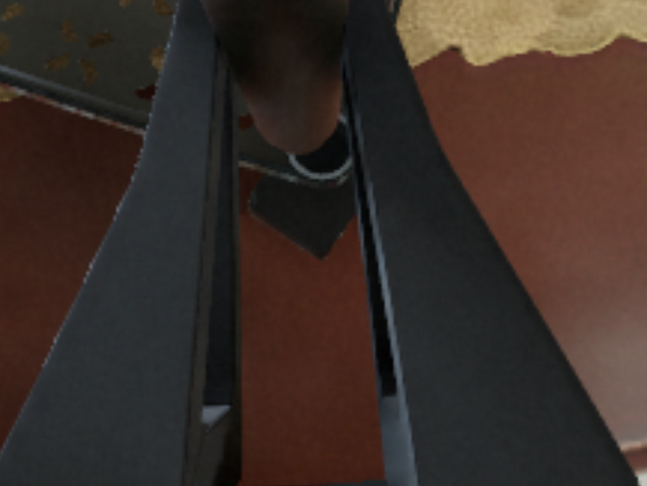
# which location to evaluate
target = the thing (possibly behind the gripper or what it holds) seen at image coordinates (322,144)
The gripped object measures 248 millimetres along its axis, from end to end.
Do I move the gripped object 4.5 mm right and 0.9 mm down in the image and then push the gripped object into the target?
Yes. It's already straight, so go ahead.
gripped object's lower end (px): (299, 123)
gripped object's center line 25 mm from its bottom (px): (295, 103)
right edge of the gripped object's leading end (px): (331, 122)
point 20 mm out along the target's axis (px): (321, 132)
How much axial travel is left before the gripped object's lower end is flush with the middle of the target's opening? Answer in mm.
Hard to tell from nearly end-on: roughly 19 to 44 mm. A side view would help.
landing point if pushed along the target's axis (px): (303, 141)
